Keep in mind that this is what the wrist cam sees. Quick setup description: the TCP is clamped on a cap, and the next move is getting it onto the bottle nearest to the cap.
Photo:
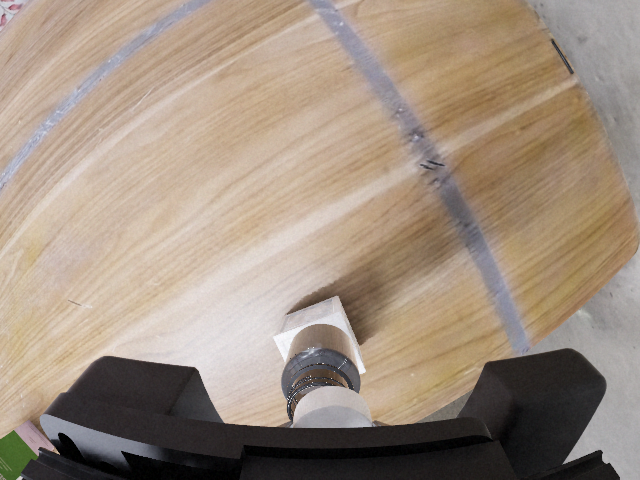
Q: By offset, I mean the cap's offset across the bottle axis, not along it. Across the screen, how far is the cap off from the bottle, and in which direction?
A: 6.2 mm to the right

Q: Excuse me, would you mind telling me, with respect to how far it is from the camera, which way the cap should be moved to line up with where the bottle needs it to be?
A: Nearer the camera

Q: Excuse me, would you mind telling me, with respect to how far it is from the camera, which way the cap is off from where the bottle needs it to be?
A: Too far from the camera
